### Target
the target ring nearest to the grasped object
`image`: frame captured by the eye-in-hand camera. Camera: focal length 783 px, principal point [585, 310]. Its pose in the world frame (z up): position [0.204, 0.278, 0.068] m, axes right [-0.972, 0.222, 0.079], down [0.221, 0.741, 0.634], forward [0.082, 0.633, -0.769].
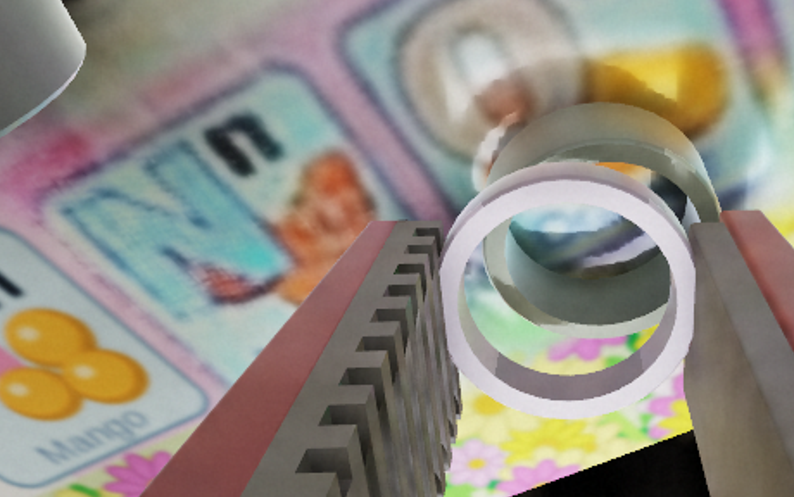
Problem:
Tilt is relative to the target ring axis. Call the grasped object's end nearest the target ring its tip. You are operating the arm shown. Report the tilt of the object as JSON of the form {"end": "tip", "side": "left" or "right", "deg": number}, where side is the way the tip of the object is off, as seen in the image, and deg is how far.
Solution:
{"end": "tip", "side": "right", "deg": 2}
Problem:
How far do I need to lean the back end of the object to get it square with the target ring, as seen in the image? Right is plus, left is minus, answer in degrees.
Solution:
2°
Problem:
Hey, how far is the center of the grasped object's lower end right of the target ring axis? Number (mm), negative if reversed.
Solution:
-4.0
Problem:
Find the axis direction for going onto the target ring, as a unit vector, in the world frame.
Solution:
[0.00, 0.00, -1.00]
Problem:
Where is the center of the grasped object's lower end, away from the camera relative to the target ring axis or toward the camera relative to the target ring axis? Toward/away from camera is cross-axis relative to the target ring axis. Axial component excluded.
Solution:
Toward
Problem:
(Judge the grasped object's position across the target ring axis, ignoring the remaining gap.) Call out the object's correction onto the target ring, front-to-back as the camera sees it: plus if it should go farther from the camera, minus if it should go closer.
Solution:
+0.7 mm
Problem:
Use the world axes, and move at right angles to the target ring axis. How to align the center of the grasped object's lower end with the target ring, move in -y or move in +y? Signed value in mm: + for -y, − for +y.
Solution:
-1.2
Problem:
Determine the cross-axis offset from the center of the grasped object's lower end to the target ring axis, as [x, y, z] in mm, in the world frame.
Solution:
[-3.8, 1.2, 0.0]
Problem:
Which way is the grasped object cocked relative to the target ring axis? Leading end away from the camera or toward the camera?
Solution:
Away
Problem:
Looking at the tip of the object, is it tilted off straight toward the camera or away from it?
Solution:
Away
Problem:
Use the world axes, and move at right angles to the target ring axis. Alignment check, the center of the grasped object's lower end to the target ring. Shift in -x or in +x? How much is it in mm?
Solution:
-x, 3.8 mm
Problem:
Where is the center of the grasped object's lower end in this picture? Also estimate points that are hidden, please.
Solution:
[567, 285]
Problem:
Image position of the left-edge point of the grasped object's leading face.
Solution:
[441, 301]
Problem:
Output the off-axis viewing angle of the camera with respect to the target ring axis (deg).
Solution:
36 degrees
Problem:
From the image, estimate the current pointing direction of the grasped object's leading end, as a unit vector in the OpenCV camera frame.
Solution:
[-0.02, -0.43, 0.90]
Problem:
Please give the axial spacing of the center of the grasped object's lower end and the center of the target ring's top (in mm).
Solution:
5.9 mm
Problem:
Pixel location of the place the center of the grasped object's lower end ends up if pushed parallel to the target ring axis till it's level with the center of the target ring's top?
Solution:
[564, 249]
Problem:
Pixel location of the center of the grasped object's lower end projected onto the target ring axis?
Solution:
[610, 286]
